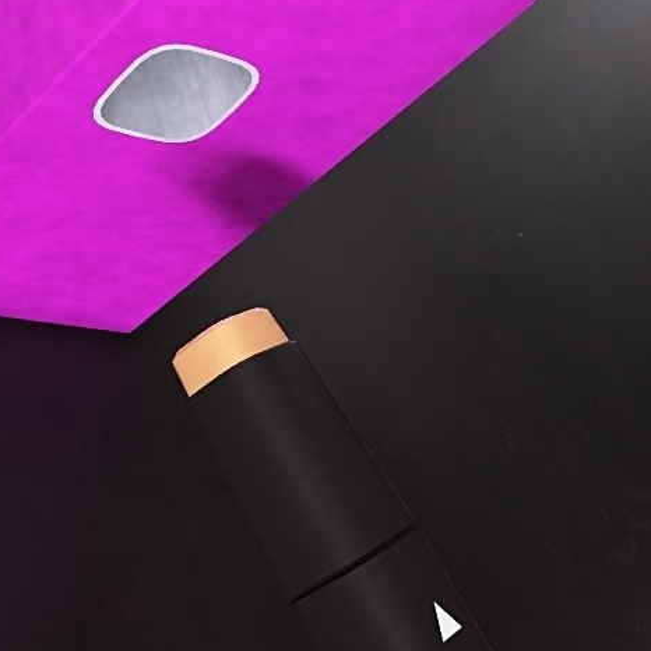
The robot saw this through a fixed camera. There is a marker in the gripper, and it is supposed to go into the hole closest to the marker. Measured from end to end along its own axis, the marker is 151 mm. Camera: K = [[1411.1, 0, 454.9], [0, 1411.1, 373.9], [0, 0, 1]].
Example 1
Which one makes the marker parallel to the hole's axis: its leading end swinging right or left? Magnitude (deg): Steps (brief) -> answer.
Leading end at (217, 331)
30 mm back along its center line: (352, 562)
If it were straight, that would be at (288, 581)
The difference has a component of 67.6 px right
At about 9.33 px/mm, that's 67.6 / 9.33 = 7.2 mm
Its tail end leans asin(7.2 / 30) = 14° that way, so its leading end points left
=> Right, 14°
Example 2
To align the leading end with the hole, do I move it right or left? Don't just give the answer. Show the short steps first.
Leading end at (217, 331), hole at (177, 96)
Gap along the axis ≈ 33.7 mm
Pushed straight in, it lands at (148, 87)
Its miss has a component of 25.5 px left
Scale that way ≈ 8.29 px/mm
Offset = 25.5 / 8.29 = 3.1 mm
=> Right
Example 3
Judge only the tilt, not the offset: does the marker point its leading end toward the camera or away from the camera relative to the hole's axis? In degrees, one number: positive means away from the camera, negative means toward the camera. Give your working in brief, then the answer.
If it were straight, the marker would be seen about 65° from end-on
It's seen about 81° from end-on
Its tail end leans 81 - 65 = 16° away from the camera, so its leading end points toward the camera
=> -16
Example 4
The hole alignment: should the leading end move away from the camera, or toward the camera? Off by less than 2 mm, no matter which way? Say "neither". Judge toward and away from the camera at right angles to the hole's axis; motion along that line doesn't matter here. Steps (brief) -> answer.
Leading end at (217, 331), hole at (177, 96)
Gap along the axis ≈ 33.7 mm
Pushed straight in, it lands at (148, 87)
Its miss has a component of 15.6 px toward the camera
Scale that way ≈ 4.82 px/mm
Offset = 15.6 / 4.82 = 3.2 mm
=> Away
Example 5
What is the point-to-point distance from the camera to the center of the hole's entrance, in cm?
18.0 cm
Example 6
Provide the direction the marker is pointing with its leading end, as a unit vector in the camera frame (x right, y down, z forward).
[-0.51, -0.86, 0.04]
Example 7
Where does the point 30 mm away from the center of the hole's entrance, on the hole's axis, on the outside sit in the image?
(239, 307)
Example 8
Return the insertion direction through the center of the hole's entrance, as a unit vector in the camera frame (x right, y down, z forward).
[-0.31, -0.88, 0.35]
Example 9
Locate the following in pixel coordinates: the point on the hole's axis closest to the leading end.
(247, 335)
